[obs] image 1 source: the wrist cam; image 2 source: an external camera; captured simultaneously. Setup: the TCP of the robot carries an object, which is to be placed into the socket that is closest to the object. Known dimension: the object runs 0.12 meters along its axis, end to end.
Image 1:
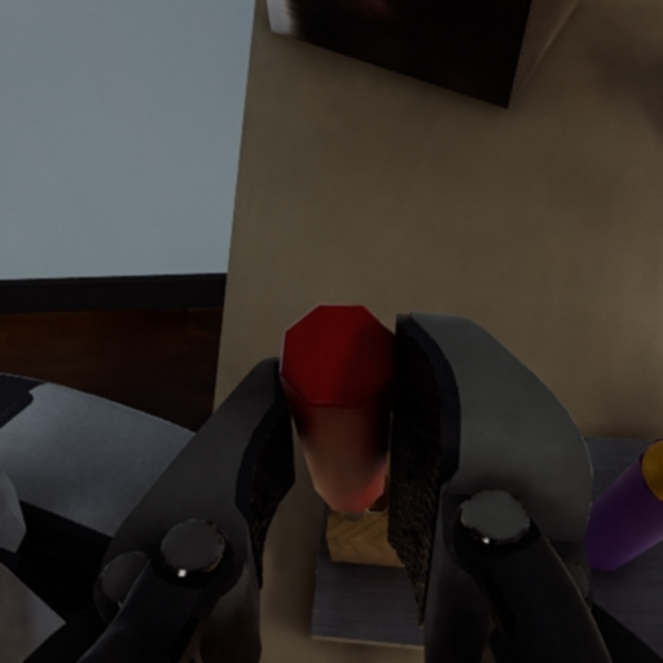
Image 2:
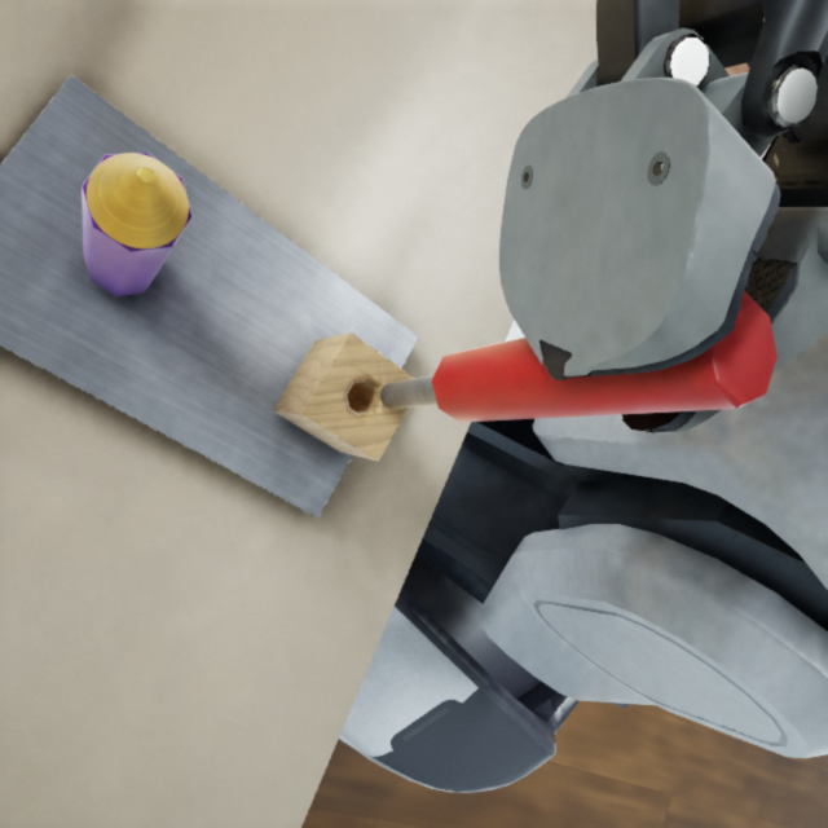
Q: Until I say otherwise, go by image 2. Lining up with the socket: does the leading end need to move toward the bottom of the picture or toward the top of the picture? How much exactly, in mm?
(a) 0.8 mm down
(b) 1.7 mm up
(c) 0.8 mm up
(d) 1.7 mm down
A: a
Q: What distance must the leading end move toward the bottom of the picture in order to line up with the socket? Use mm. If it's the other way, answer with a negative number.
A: 0.8
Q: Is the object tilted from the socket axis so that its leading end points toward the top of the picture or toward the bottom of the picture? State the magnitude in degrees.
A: down, 4 degrees
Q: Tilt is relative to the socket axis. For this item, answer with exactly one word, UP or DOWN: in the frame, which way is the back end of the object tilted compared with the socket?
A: UP
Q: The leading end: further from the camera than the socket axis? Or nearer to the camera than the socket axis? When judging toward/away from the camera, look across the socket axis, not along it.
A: further
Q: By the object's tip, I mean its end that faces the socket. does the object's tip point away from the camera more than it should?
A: no
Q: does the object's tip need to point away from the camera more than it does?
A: yes
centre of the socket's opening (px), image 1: [376, 494]
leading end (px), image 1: [352, 508]
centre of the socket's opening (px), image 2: [365, 397]
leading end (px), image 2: [391, 396]
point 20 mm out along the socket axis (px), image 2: [392, 398]
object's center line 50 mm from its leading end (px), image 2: [482, 383]
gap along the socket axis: 0.6 mm
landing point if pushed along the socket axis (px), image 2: [390, 395]
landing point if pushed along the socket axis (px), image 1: [352, 508]
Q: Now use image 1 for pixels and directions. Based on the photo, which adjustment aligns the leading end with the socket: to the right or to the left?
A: right
